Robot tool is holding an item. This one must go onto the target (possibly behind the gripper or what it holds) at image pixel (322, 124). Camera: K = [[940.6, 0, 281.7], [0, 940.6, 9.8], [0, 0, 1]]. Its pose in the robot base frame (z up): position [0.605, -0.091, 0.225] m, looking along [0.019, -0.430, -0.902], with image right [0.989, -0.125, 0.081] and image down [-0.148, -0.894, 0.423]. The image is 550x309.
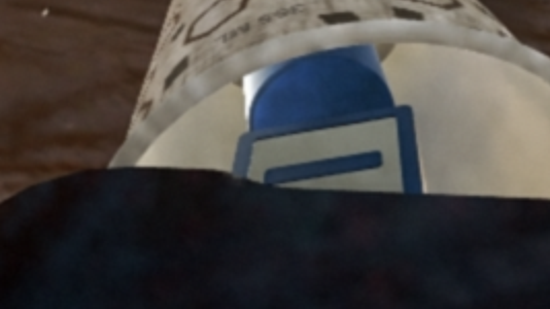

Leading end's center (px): [340, 192]
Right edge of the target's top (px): [396, 108]
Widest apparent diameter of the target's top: 150 px
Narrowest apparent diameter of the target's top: 127 px
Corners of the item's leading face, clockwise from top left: [238, 130], [411, 102], [436, 250], [275, 273]
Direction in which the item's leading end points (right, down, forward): [0.02, -0.44, 0.90]
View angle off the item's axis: 37°
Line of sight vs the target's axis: 33°
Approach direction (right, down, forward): [-0.08, -0.42, 0.90]
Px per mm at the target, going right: 5.1
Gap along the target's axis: 24.9 mm
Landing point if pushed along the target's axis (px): [323, 116]
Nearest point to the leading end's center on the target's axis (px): [339, 201]
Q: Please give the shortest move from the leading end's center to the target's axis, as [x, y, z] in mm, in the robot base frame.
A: [-0.4, -1.9, 0.0]
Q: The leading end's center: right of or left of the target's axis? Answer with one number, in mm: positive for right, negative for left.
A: 0.5
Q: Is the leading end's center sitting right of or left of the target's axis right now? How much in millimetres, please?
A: Right, 0.5 mm
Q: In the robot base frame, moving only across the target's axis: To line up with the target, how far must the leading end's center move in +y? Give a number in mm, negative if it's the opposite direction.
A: -1.9
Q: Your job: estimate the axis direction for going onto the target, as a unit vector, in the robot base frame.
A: [0.00, 0.00, -1.00]
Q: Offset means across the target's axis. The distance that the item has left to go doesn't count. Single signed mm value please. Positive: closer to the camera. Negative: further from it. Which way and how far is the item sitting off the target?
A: 1.8
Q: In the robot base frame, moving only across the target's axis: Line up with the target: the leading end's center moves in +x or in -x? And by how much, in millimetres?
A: -x, 0.4 mm
